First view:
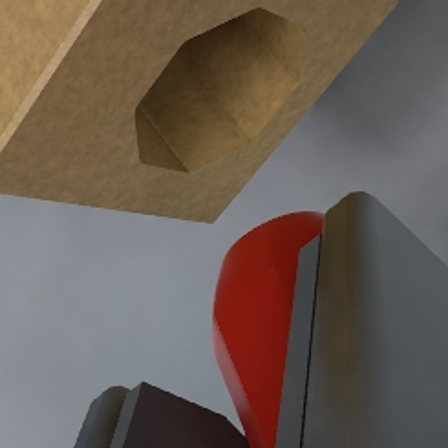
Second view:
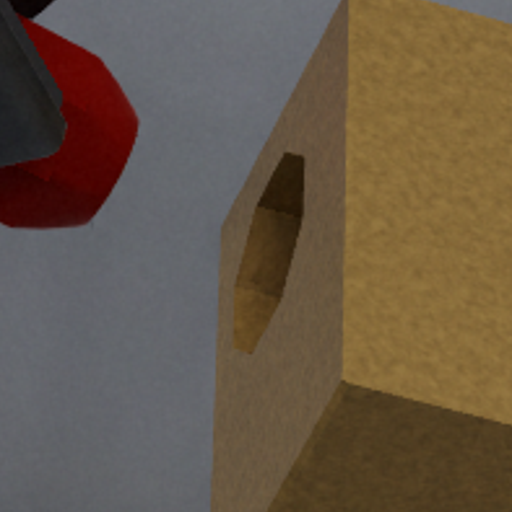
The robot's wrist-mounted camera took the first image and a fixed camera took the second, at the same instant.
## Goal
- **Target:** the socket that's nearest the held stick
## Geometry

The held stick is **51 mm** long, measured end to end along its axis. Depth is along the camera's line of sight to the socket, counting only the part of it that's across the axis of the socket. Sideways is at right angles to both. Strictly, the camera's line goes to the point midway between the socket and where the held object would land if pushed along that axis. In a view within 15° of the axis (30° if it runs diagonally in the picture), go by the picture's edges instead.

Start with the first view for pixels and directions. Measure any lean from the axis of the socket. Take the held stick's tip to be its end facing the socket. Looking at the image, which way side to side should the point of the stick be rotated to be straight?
Left

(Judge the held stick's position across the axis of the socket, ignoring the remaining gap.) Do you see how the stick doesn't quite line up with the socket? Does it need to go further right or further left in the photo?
It needs to go further right.

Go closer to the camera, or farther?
Closer.
